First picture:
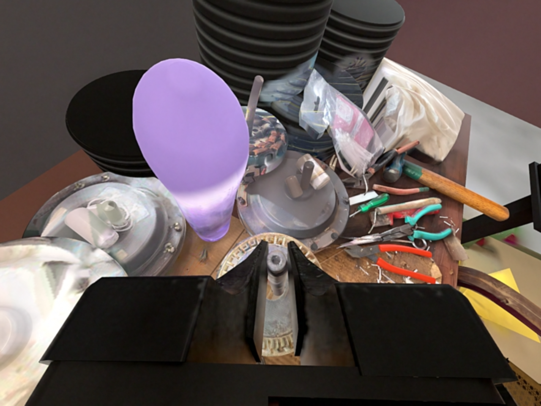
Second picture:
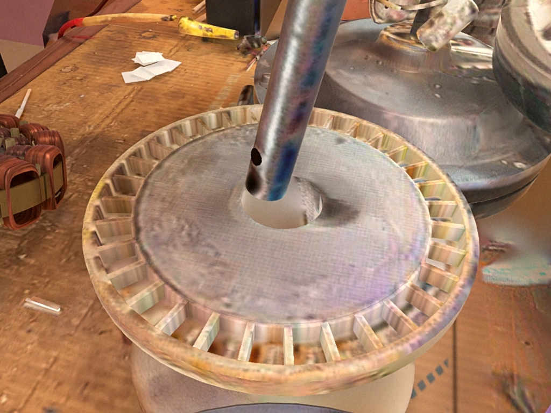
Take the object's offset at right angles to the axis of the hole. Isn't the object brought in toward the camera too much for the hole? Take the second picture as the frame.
No
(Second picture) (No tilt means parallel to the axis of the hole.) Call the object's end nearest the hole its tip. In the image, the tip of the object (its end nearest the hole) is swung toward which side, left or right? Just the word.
left
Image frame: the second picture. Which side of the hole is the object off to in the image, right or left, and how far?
Left, 5.7 mm
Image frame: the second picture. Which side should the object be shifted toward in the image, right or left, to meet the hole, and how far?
Right, 5.7 mm
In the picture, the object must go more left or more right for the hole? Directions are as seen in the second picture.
More right
